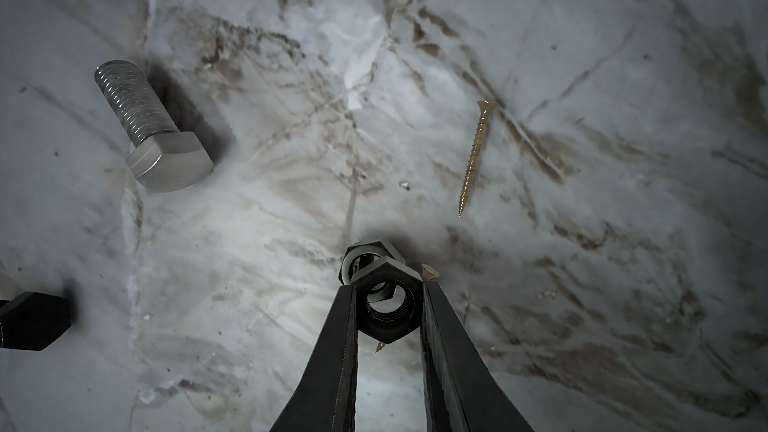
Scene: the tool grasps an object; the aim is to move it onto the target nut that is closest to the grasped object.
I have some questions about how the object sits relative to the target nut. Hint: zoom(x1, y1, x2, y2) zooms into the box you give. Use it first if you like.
zoom(300, 220, 470, 390)
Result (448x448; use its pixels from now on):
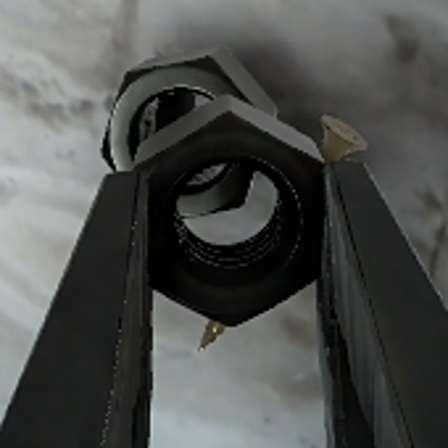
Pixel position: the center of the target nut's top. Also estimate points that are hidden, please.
[182, 141]
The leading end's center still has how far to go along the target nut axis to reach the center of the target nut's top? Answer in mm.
10 mm
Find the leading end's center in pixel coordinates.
[226, 189]
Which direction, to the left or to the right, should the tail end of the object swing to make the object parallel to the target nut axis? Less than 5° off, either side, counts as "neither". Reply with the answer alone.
Left
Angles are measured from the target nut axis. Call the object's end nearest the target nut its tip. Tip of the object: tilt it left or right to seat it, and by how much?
Right by 10.2°
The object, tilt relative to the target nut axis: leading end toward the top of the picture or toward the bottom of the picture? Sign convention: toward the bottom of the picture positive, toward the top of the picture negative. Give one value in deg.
-0.4
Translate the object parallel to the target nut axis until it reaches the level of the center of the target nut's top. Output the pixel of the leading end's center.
[237, 167]
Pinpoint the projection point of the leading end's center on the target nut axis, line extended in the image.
[166, 161]
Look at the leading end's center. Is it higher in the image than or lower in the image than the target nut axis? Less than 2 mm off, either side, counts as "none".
Lower
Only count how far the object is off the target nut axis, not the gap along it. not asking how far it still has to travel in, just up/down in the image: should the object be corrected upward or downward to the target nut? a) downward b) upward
b
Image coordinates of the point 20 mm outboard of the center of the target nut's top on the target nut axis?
[145, 186]
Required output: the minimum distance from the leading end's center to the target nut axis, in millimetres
8 mm
